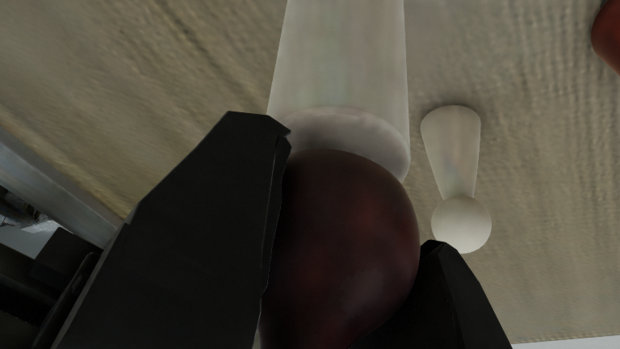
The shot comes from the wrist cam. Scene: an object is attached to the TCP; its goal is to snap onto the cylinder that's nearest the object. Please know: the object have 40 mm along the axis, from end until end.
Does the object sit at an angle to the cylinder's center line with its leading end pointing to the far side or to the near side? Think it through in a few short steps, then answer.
Leading end at (334, 203)
20 mm back along its center line: (311, 298)
If it were straight, that would be at (327, 305)
The difference has a component of 4.3 px to the near side
At about 2.66 px/mm, that's 4.3 / 2.66 = 1.6 mm
Its back end leans asin(1.6 / 20) = 5° that way, so its leading end points to the far side
So: far side

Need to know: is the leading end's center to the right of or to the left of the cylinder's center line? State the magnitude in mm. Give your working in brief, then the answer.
Leading end at (334, 203), cylinder at (334, 167)
Gap along the axis ≈ 8.5 mm
Pushed straight on, it lands at (336, 167)
Its miss has a component of 2.6 px right
Scale that way ≈ 5.16 px/mm
Offset = 2.6 / 5.16 = 0.5 mm
So: right, 0.5 mm
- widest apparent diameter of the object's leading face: 158 px
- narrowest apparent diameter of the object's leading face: 101 px
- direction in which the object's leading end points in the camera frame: [0.21, -0.72, 0.66]
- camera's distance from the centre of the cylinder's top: 10.2 cm
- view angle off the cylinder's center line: 51°
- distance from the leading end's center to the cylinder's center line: 0.5 mm
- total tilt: 9°
